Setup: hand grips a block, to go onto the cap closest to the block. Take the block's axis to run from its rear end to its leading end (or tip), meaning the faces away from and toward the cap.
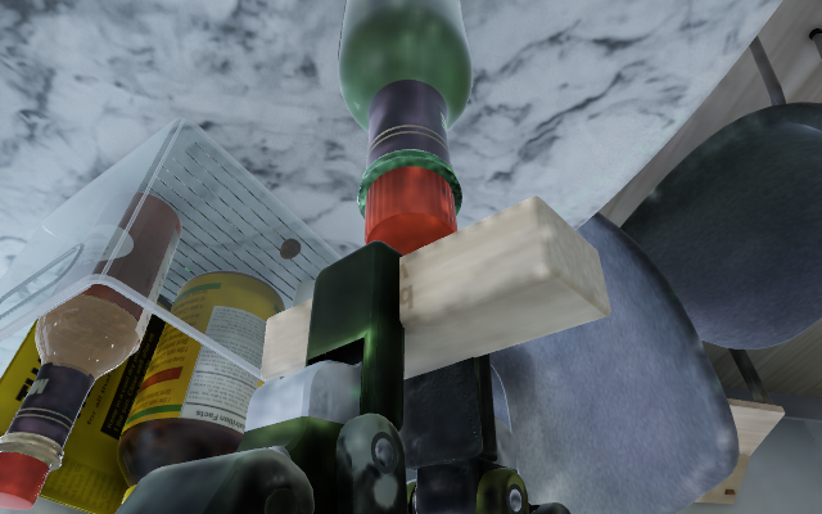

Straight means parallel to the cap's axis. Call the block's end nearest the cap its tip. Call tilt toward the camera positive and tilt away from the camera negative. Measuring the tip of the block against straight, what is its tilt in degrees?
+12.8°
